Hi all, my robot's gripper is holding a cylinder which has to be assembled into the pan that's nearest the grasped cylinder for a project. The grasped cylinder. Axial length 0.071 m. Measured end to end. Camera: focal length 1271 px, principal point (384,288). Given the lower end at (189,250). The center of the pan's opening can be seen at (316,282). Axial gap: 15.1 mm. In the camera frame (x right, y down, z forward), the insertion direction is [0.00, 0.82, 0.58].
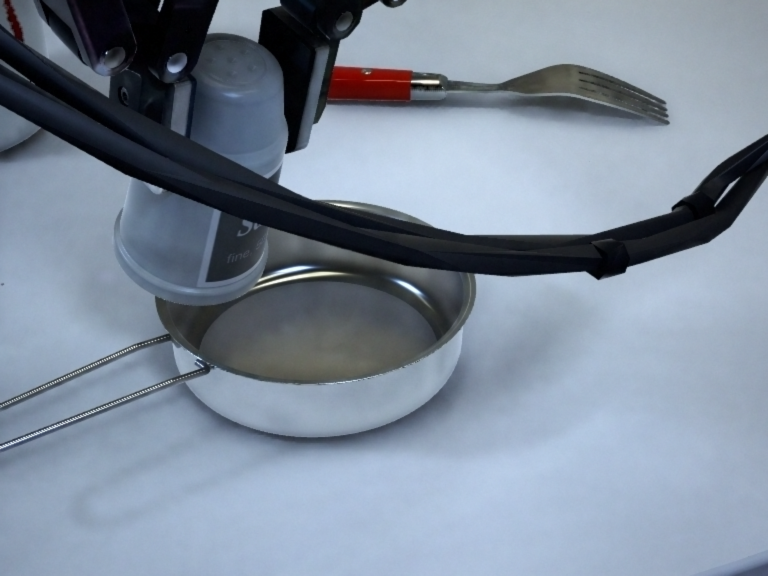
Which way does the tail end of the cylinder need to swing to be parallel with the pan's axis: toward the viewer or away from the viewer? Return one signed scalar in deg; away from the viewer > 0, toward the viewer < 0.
13
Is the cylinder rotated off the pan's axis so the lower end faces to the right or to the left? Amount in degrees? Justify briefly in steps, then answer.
Lower end at (189,250)
50 mm back along its center line: (218,123)
If it were straight, that would be at (173,98)
The difference has a component of 43.7 px to the right
At about 3.69 px/mm, that's 43.7 / 3.69 = 11.8 mm
Its tail end leans asin(11.8 / 50) = 14° that way, so its lower end points to the left
Answer: left, 14 degrees
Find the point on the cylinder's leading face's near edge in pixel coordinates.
(186,307)
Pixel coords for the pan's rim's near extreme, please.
(329,378)
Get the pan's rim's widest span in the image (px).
303 px
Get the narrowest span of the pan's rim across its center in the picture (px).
174 px
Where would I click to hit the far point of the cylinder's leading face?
(192,197)
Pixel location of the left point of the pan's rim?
(163,293)
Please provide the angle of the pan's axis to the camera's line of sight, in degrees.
55 degrees
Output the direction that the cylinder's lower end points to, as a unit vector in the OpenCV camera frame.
[-0.26, 0.67, 0.70]
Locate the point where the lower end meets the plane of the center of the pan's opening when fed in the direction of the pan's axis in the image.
(194,291)
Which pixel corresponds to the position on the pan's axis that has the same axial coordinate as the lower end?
(314,241)
